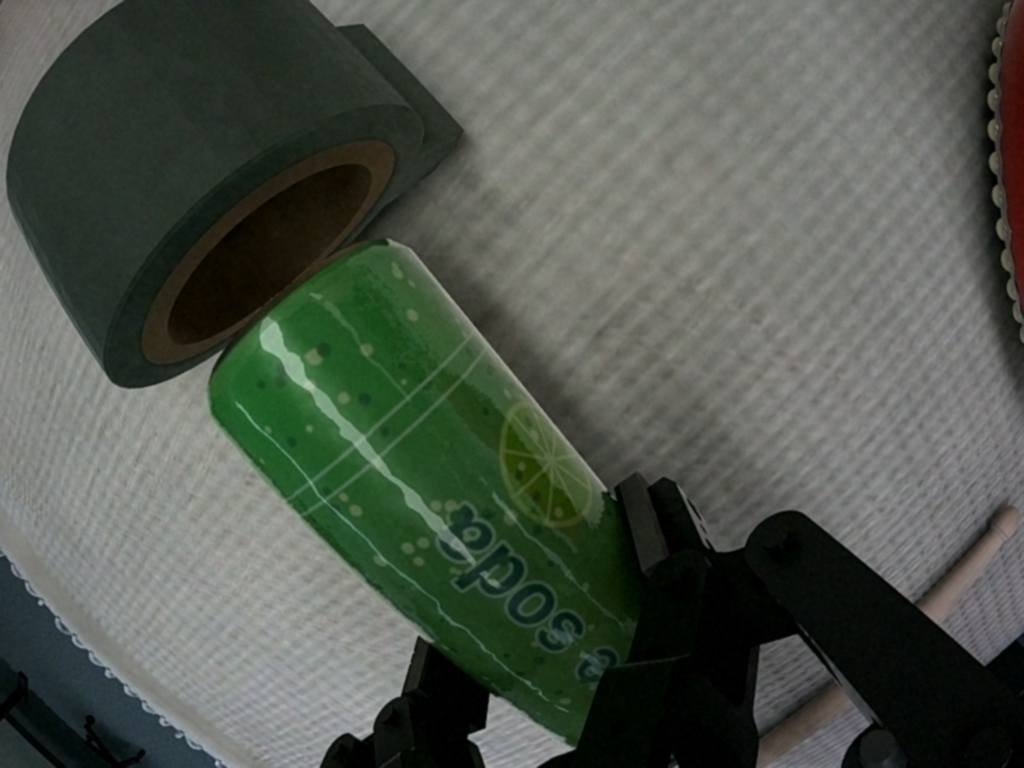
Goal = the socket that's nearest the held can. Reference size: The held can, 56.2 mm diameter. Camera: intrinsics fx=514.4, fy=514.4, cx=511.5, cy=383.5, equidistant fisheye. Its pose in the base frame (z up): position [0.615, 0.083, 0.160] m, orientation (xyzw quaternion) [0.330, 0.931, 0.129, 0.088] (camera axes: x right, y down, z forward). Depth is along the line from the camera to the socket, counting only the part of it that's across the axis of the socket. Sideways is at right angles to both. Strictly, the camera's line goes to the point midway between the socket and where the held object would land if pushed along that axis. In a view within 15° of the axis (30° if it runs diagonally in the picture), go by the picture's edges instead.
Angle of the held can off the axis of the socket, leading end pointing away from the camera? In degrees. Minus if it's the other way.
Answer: -1
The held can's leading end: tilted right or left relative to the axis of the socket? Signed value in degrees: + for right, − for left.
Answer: 1
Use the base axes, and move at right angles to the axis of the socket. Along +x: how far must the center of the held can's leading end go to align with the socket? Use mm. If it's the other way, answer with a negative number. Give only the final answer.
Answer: -0.4
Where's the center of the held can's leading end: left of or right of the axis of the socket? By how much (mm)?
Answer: 4.1 mm left
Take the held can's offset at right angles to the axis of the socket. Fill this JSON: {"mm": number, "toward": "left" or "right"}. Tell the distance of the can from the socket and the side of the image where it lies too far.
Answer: {"mm": 4.1, "toward": "left"}
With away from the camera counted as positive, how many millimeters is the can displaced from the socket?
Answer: -7.2 mm
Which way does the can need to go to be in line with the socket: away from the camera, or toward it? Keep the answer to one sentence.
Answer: It needs to go away from the camera.
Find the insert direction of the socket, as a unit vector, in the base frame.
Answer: [0.00, -1.00, 0.00]
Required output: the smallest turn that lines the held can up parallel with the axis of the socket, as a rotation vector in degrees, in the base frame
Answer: [1, 0, 1]
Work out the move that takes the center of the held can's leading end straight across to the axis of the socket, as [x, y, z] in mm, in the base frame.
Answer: [-0.4, 0.0, -8.3]
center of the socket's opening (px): (272, 257)
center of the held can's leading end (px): (292, 311)
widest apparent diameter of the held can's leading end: 230 px
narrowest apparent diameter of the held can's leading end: 43 px
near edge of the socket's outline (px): (244, 217)
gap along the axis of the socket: 14.6 mm
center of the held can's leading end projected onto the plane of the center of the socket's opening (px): (252, 262)
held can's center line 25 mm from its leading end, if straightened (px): (367, 398)
